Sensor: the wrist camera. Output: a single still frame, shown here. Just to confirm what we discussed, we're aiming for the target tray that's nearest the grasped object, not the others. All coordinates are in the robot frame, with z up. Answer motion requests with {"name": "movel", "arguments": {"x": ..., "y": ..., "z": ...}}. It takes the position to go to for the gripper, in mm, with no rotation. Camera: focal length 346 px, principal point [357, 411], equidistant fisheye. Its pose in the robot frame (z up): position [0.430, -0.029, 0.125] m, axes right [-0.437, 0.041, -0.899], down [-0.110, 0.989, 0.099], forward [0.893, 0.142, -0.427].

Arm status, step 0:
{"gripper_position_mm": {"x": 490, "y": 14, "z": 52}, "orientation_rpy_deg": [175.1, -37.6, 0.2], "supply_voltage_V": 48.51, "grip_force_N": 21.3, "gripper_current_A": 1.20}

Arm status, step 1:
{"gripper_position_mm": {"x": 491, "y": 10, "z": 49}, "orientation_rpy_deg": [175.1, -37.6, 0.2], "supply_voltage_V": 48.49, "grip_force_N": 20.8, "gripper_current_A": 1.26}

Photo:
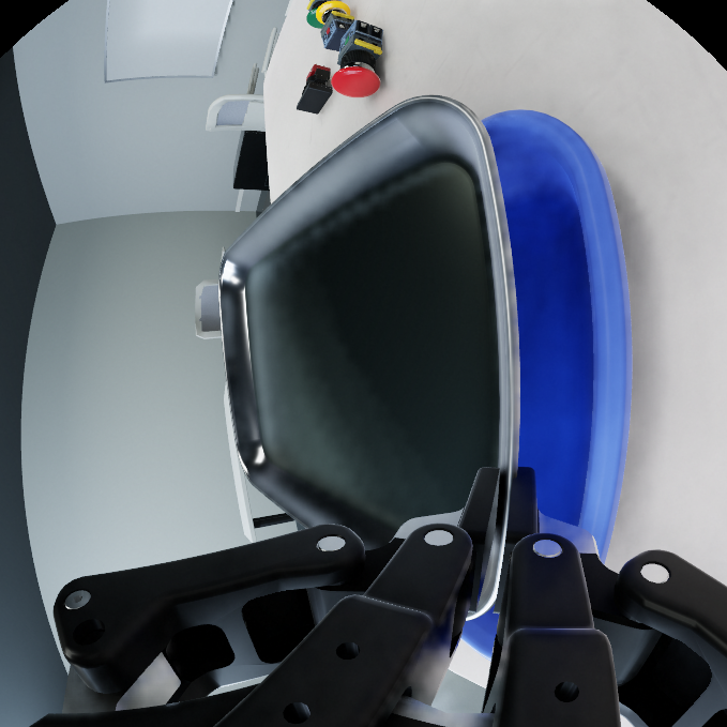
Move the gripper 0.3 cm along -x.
{"name": "movel", "arguments": {"x": 488, "y": 10, "z": 49}}
